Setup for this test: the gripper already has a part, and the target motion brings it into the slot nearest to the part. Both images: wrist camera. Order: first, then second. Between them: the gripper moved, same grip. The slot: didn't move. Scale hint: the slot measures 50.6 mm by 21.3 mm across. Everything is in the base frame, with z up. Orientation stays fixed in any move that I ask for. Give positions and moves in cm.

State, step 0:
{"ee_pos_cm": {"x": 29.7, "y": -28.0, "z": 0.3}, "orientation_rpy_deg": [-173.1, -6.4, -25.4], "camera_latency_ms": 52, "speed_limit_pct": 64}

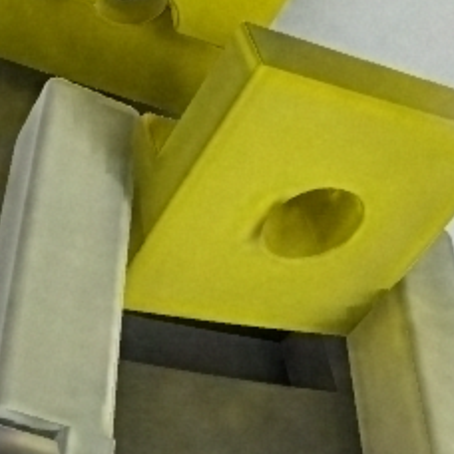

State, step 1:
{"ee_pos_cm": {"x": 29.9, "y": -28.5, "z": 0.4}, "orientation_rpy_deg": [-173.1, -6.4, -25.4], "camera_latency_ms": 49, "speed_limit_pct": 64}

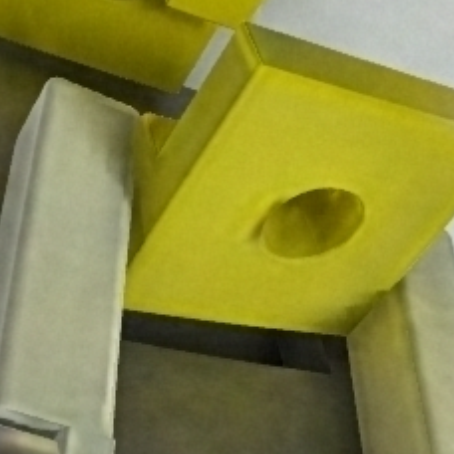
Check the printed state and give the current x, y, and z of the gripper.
{"x": 29.9, "y": -28.5, "z": 0.4}
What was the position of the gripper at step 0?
{"x": 29.7, "y": -28.0, "z": 0.3}
